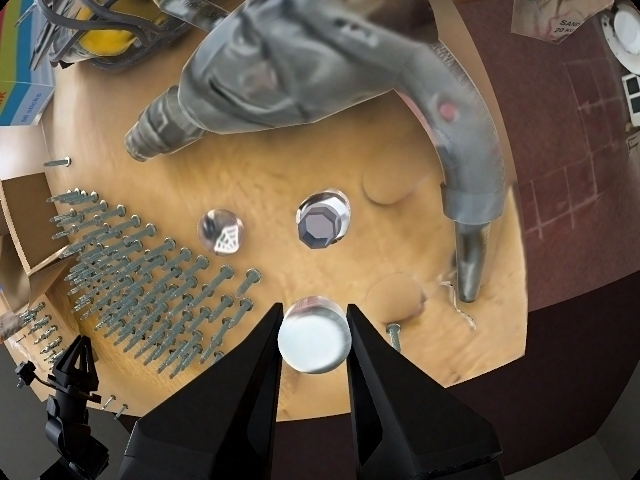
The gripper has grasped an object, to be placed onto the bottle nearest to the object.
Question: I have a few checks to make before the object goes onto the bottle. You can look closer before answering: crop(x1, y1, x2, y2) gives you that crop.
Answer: crop(230, 210, 500, 480)
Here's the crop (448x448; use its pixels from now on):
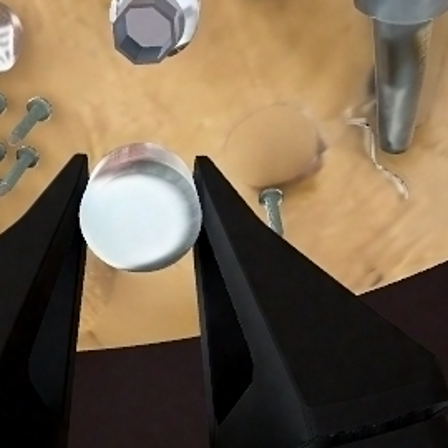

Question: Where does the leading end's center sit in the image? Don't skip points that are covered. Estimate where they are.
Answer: [141, 194]

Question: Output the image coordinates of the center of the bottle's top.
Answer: [143, 34]

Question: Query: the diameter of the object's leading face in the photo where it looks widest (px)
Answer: 107 px

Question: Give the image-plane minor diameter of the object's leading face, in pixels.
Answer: 100 px

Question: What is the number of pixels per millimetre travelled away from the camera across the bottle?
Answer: 3.0

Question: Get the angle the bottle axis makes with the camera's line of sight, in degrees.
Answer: 17°

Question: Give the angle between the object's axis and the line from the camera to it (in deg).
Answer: 17°

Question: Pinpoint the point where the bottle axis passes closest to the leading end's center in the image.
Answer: [115, 86]

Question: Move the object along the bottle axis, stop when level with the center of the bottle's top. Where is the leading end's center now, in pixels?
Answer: [160, 116]

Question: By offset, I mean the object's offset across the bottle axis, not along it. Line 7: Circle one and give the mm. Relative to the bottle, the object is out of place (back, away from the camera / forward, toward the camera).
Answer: Back, away from the camera, 25.8 mm

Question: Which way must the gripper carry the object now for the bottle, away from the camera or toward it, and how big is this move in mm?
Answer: Toward the camera, 25.8 mm.

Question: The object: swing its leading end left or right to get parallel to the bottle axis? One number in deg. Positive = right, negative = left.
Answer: 1

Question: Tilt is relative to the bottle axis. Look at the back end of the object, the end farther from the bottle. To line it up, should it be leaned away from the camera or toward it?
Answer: Away

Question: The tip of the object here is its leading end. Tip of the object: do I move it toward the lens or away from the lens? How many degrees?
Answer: Toward the lens, 20°
